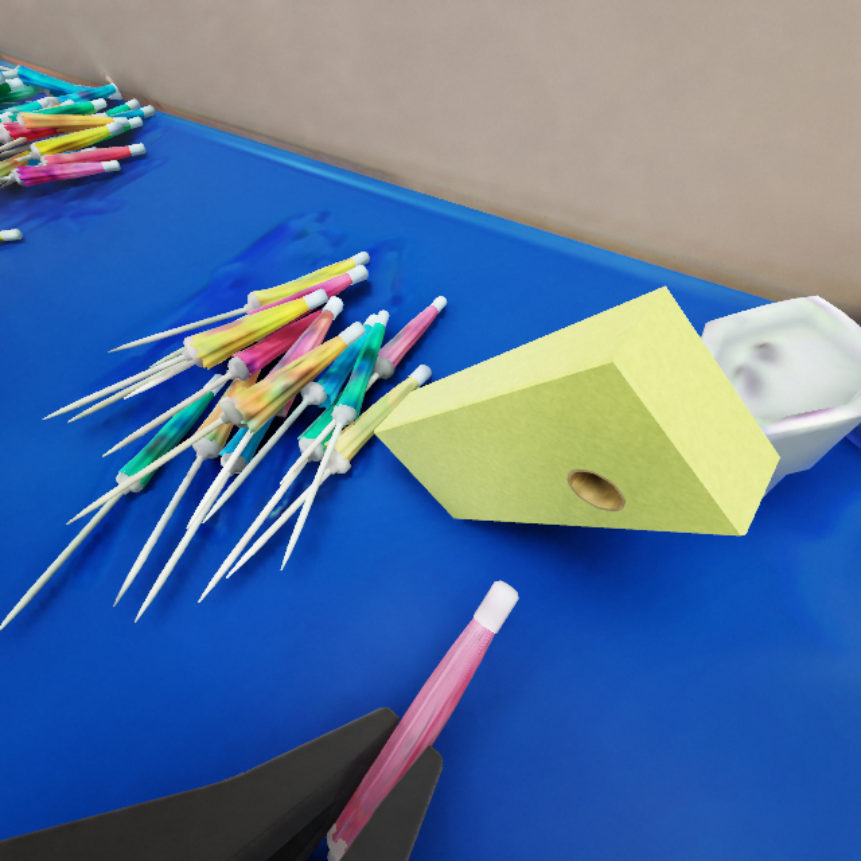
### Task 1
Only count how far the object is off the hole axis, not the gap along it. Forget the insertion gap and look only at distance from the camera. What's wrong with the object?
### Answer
Too far from the camera.

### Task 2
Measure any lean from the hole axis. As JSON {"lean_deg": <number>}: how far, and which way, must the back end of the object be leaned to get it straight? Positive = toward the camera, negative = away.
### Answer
{"lean_deg": 20}

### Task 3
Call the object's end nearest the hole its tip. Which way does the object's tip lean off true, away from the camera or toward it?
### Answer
Toward

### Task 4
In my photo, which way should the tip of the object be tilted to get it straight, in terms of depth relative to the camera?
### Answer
Away from the camera

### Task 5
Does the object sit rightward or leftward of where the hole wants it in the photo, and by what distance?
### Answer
Leftward, 3.6 mm

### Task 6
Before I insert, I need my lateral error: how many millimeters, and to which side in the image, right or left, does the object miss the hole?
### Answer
3.6 mm, left

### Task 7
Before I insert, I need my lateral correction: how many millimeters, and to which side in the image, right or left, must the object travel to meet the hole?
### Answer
3.6 mm, right
